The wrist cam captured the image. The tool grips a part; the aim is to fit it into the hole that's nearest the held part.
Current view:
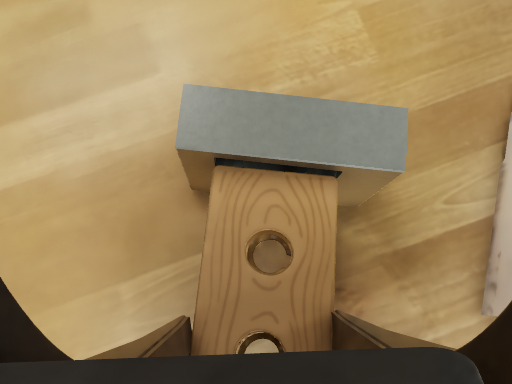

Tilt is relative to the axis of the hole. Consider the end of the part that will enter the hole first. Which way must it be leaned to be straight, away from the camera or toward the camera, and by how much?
Toward the camera, 7°
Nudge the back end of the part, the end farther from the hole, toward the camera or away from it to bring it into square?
Away from it
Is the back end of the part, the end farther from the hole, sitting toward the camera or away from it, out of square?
Toward the camera
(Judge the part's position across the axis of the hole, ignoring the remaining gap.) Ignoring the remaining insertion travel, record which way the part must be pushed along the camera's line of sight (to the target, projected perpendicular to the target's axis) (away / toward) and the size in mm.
Toward, 2 mm
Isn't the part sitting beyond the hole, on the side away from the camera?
Yes
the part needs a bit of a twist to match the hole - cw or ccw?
cw
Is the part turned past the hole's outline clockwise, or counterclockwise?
counterclockwise
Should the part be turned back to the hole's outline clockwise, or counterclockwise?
clockwise
